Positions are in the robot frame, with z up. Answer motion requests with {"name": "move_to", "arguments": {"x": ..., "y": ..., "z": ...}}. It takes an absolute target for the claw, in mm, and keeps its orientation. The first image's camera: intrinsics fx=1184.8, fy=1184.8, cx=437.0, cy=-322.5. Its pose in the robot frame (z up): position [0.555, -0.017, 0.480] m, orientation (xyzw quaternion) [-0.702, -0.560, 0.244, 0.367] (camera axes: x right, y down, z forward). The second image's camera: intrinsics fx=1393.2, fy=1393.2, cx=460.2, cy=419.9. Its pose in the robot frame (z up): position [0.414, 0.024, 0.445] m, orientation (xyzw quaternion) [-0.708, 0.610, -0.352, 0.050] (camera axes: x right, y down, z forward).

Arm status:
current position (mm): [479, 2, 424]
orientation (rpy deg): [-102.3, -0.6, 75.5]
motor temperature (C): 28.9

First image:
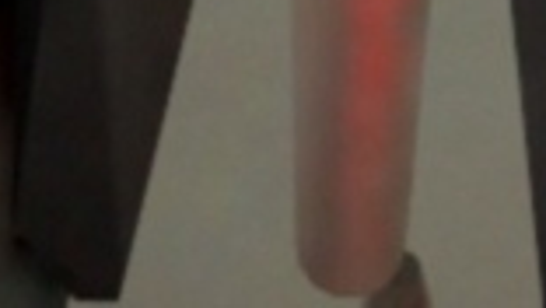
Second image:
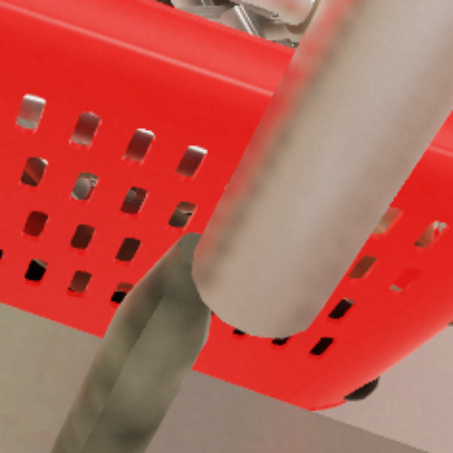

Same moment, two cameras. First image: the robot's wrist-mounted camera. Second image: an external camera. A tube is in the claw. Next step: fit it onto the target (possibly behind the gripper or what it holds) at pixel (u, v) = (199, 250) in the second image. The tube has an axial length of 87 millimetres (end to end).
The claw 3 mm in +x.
{"name": "move_to", "arguments": {"x": 482, "y": 2, "z": 424}}
